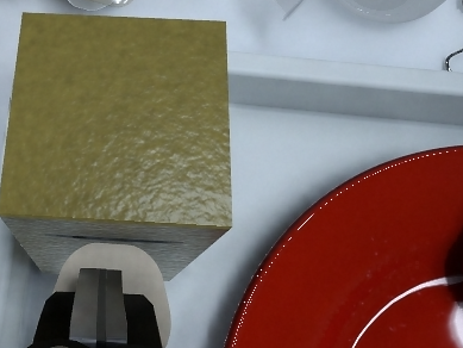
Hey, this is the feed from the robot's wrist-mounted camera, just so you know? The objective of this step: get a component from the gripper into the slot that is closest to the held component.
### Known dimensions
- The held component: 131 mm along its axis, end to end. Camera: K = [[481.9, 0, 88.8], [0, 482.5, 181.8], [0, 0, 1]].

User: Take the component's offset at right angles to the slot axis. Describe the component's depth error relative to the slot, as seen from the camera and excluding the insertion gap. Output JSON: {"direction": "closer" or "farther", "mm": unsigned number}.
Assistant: {"direction": "closer", "mm": 5.8}
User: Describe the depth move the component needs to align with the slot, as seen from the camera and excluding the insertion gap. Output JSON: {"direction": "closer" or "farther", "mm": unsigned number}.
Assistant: {"direction": "farther", "mm": 5.8}
